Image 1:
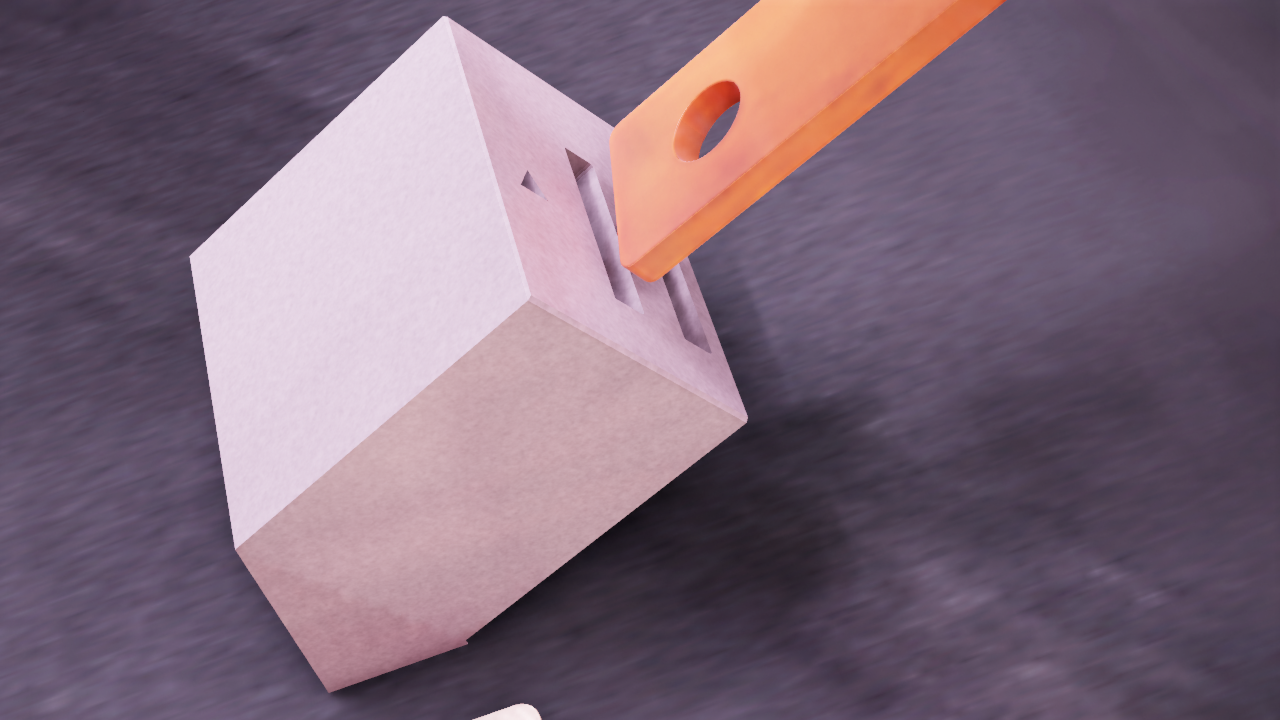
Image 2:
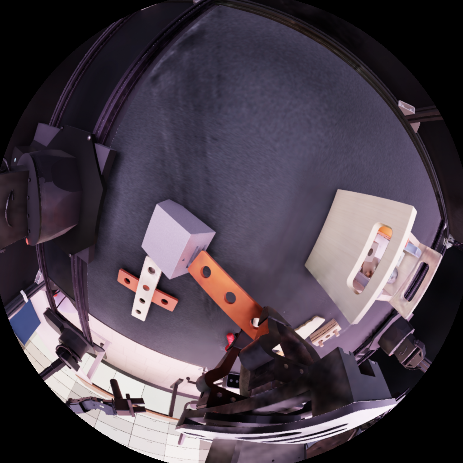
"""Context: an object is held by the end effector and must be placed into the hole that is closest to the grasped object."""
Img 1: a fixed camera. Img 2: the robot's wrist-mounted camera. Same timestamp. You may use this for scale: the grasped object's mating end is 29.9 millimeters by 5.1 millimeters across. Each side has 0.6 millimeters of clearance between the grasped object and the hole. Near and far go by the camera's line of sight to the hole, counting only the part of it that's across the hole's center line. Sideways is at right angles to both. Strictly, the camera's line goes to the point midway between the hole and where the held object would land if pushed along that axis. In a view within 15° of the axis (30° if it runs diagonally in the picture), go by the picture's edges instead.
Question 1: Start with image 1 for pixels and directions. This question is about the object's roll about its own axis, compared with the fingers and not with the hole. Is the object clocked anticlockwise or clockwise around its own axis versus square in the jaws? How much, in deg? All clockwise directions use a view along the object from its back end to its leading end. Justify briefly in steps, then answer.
Across its leading end, its midline runs from [613, 200] to [639, 218]
Square in the fingers, that would run from [613, 202] to [639, 216]
So it's rolled about 10° clockwise
=> clockwise, 10°
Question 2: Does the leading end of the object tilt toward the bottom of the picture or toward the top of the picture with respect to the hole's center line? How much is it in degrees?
up, 1°
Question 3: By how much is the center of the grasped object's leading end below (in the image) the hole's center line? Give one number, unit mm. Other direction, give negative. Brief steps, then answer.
Leading end at [626, 209], hole at [603, 229]
Gap along the axis ≈ 4.4 mm
Pushed straight in, it lands at [603, 228]
Its miss has a component of 0.2 px toward the top of the picture
Scale that way ≈ 7.09 px/mm
Offset = 0.2 / 7.09 = 0.0 mm
=> 0.0
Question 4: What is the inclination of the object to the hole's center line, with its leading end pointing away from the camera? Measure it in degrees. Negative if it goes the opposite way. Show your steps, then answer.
If it were straight, the object would be seen about 70° from end-on
It's seen about 64° from end-on
Its back end leans 70 - 64 = 6° nearer to the camera, so its leading end points further from the camera
=> 6
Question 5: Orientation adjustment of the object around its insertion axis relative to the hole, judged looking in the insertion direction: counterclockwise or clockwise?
counterclockwise
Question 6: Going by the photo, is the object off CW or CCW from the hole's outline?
It's off 9° CW.
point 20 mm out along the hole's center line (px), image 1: [707, 141]
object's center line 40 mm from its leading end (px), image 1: [836, 34]
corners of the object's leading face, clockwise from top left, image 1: [606, 134], [632, 151], [647, 289], [620, 272]
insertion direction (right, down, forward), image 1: [-0.72, 0.58, 0.38]
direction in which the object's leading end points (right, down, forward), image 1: [-0.69, 0.54, 0.48]
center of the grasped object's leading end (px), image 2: [195, 259]
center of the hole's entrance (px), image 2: [192, 257]
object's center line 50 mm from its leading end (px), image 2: [227, 294]
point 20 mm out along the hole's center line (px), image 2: [205, 269]
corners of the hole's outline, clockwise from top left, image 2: [196, 246], [200, 245], [188, 267], [185, 268]
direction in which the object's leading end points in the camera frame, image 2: [-0.69, -0.63, 0.36]
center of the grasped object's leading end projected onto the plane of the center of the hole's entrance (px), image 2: [192, 257]
